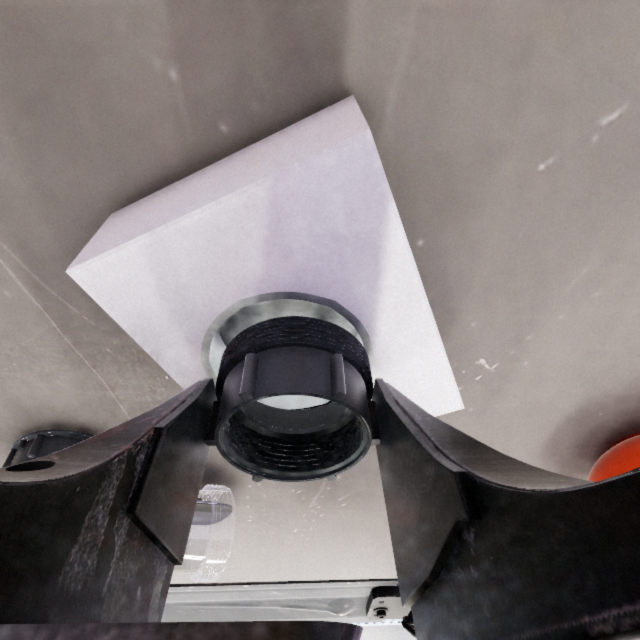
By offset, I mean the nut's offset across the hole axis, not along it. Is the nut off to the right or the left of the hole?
It's off to the right.

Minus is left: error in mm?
3.4 mm

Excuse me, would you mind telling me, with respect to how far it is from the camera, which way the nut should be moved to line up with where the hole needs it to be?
Nearer the camera

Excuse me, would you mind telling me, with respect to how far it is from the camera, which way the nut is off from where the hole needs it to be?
Too far from the camera
